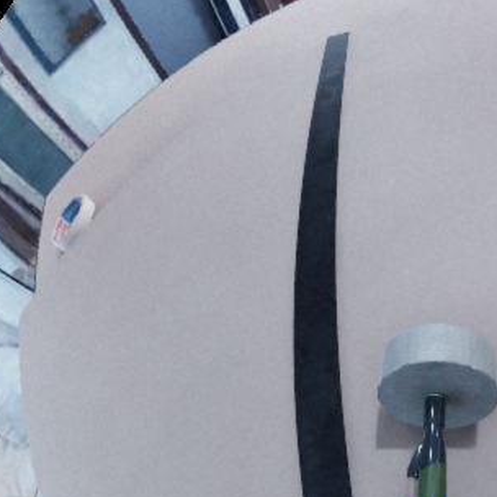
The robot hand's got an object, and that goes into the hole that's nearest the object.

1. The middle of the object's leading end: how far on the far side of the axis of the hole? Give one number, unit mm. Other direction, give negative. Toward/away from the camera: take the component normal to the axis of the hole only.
-2
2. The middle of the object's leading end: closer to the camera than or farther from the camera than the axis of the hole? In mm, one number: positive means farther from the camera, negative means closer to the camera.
-2
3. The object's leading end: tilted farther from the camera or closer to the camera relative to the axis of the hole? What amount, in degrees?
1 deg closer
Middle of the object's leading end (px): (435, 397)
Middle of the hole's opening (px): (438, 399)
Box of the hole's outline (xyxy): [426, 392, 450, 406]
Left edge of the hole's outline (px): (426, 399)
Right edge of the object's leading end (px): (444, 397)
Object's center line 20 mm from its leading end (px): (433, 436)
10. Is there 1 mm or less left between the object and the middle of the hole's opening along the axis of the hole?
Yes
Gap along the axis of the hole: 0 mm
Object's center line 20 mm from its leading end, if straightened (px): (433, 436)
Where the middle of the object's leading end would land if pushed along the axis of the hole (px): (435, 397)
